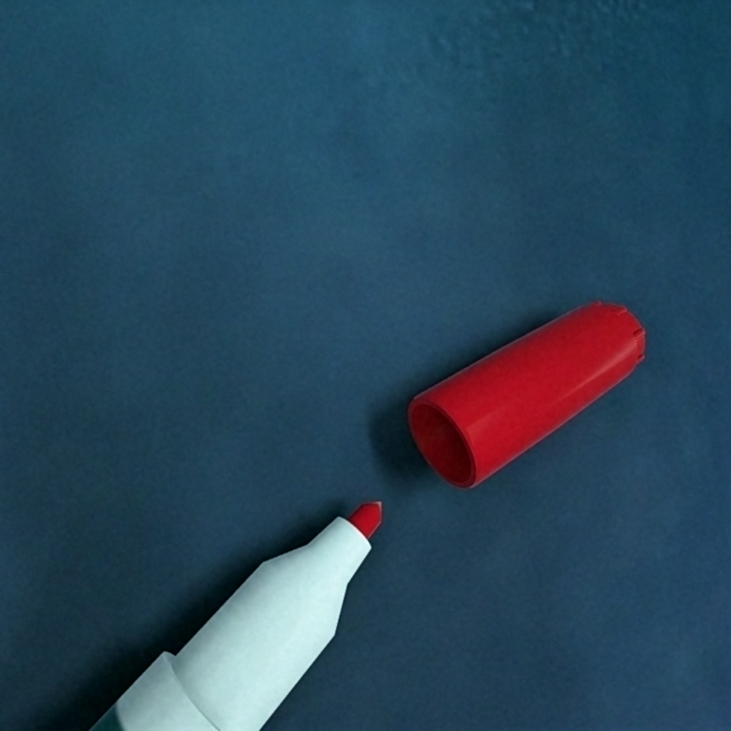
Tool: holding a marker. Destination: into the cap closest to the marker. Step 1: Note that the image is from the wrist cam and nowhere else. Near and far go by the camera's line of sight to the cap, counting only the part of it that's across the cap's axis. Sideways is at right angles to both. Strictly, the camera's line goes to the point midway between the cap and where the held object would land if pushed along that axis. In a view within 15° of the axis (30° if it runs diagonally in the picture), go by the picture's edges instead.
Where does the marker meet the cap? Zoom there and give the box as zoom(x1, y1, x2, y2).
zoom(190, 340, 540, 690)
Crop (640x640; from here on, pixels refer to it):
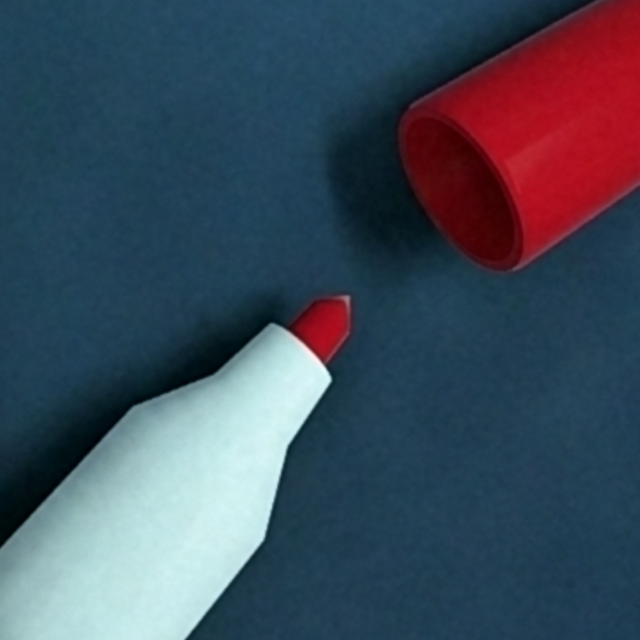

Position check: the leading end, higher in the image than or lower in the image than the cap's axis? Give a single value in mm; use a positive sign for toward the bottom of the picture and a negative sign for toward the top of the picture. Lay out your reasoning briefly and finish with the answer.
Leading end at x=349, y=295, cap at x=457, y=189
Gap along the axis ≈ 12.3 mm
Pushed straight in, it lands at x=458, y=224
Its miss has a component of 30.4 px toward the bottom of the picture
Scale that way ≈ 11.39 px/mm
Offset = 30.4 / 11.39 = 2.7 mm
Answer: 2.7

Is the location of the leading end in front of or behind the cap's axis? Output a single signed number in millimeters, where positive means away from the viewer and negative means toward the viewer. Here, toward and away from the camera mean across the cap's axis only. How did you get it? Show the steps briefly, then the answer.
Leading end at x=349, y=295, cap at x=457, y=189
Gap along the axis ≈ 12.3 mm
Pushed straight in, it lands at x=458, y=224
Its miss has a component of 18.2 px away from the viewer
Scale that way ≈ 4.84 px/mm
Offset = 18.2 / 4.84 = 3.8 mm
Answer: 3.8

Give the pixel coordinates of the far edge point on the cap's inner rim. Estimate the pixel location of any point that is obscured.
x=429, y=208

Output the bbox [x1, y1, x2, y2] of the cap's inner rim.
[406, 116, 514, 261]

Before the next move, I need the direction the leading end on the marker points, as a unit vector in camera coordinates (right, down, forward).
[0.65, -0.62, 0.44]

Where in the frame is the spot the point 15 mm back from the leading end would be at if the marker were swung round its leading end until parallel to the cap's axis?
x=197, y=393
